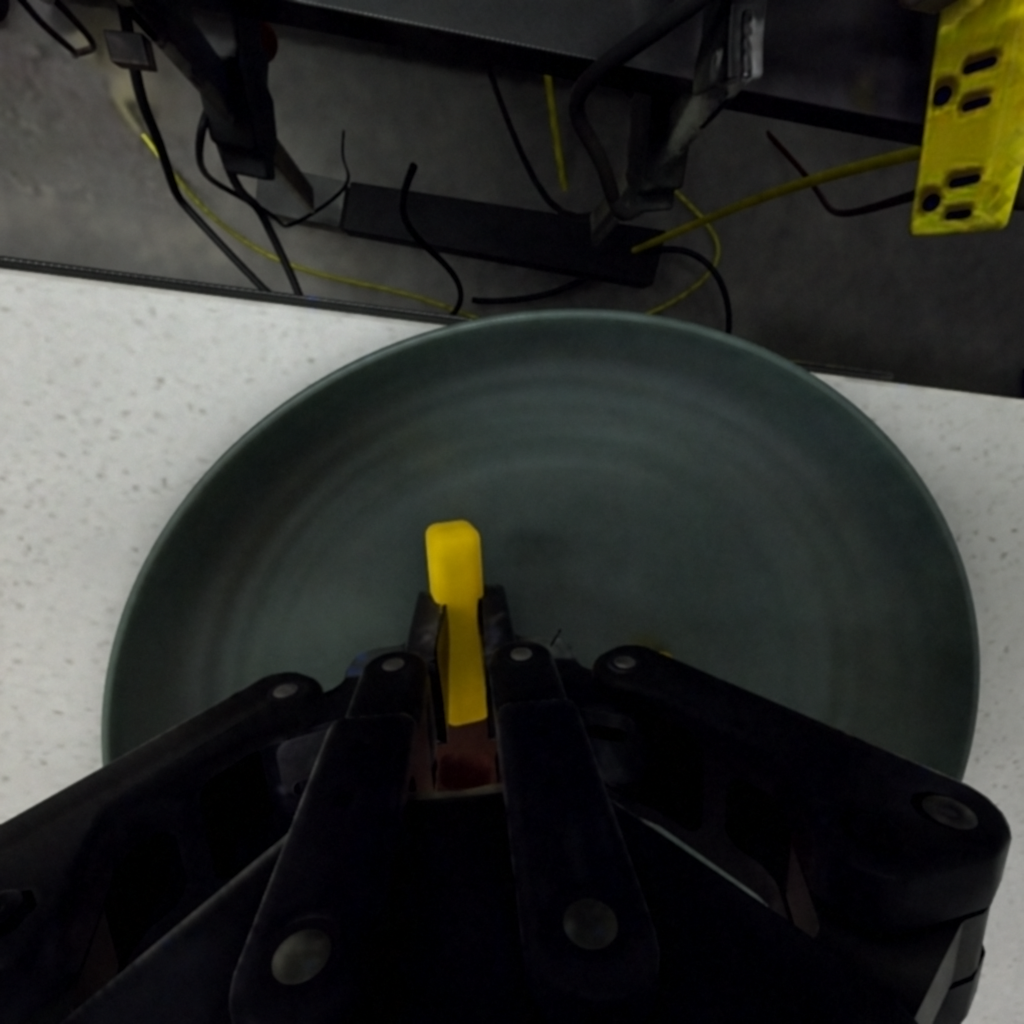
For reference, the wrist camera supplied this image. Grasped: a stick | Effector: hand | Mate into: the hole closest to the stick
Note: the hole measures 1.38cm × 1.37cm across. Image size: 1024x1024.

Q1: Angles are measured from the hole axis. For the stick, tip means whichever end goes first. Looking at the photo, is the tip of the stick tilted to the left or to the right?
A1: To the right.
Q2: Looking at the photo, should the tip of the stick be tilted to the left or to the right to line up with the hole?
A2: To the left.
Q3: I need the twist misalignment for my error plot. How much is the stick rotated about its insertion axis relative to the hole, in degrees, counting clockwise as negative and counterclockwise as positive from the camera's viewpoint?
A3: 13°
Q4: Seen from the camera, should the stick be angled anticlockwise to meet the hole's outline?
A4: No
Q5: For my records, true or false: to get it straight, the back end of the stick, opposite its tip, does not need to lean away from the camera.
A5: False
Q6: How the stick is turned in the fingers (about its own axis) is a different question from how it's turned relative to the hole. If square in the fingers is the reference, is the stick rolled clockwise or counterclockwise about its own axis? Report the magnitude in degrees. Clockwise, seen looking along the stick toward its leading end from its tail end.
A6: counterclockwise, 13°
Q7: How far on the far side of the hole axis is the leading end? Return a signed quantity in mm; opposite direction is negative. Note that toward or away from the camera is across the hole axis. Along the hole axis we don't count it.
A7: 5.3
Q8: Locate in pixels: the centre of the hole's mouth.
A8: (465, 770)
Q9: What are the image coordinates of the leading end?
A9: (465, 714)
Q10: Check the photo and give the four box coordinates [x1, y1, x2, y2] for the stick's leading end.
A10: [440, 698, 491, 731]
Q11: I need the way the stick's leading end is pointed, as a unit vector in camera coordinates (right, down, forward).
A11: [0.04, 0.96, 0.26]
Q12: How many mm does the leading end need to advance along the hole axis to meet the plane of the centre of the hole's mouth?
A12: 13.1 mm
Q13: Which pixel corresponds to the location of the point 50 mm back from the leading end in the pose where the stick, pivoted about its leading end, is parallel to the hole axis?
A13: (473, 534)
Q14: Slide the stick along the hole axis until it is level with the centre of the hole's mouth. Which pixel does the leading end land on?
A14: (463, 757)
